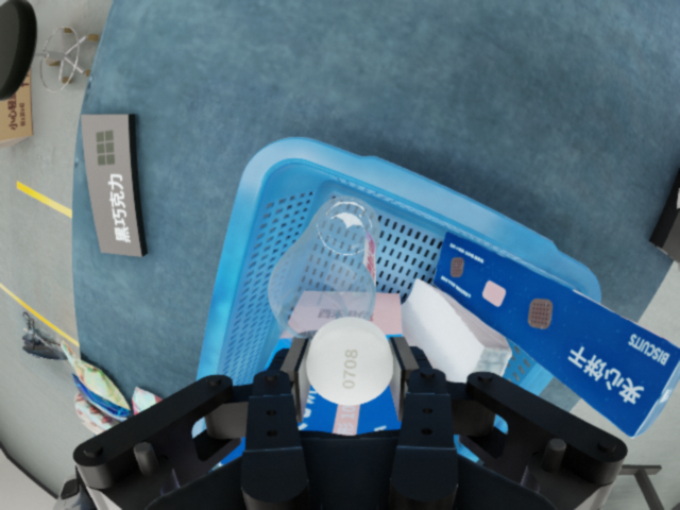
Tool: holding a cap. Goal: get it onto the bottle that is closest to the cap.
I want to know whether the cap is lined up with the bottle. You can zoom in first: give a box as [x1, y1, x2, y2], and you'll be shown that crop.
[210, 210, 460, 460]
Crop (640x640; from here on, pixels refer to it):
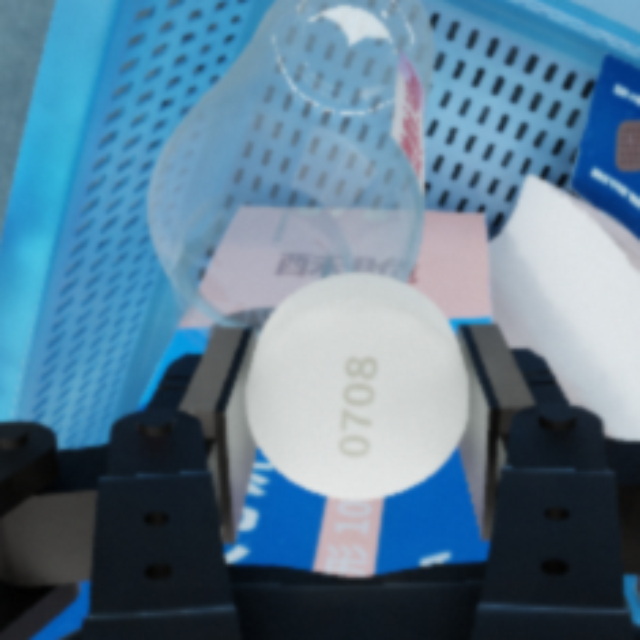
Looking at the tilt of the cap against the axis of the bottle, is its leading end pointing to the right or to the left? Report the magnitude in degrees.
left, 3°
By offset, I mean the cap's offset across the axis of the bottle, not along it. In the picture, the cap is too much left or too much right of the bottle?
Too much right
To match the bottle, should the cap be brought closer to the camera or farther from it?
Closer
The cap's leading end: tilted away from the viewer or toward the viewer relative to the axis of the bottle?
away
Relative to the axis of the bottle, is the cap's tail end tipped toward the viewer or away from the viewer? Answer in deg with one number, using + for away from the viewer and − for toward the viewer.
-15
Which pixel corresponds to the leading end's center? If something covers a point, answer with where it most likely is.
[357, 367]
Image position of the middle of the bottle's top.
[248, 309]
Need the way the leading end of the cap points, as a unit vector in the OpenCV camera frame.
[0.02, -0.12, 0.99]
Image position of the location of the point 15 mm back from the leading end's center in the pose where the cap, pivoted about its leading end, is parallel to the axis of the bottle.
[347, 422]
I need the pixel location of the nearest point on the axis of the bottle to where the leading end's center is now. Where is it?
[242, 324]
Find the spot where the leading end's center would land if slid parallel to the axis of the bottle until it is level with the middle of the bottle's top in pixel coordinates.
[360, 351]
